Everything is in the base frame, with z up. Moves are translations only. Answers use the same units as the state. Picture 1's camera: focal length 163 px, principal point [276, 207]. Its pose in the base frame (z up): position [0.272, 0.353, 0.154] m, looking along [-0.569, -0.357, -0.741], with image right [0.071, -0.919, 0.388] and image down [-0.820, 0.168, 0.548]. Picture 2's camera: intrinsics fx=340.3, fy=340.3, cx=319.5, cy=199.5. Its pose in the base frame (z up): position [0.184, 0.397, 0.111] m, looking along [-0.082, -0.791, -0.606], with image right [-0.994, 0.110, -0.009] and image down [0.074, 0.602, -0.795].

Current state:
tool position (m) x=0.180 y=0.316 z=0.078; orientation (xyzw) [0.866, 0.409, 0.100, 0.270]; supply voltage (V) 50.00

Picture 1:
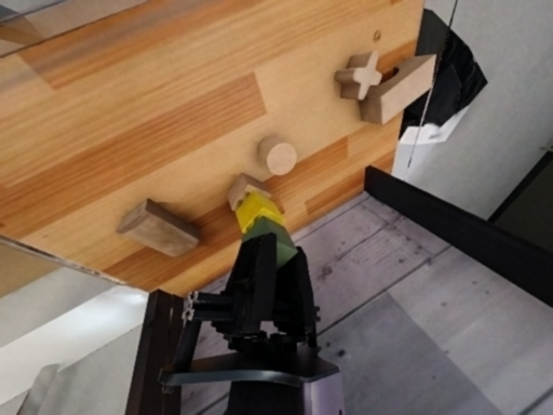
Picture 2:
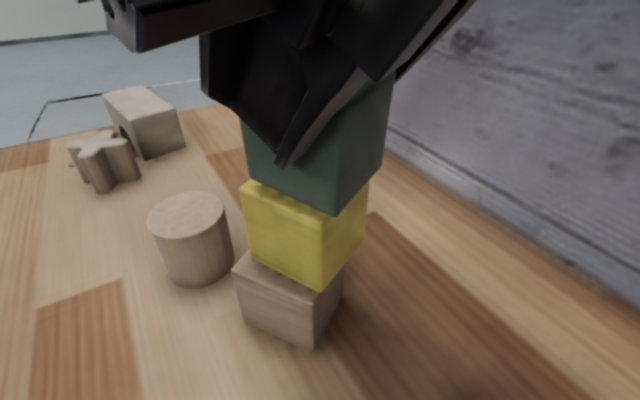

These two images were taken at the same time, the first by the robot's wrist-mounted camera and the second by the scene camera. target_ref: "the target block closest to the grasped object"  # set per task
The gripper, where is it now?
x=0.180 y=0.316 z=0.078
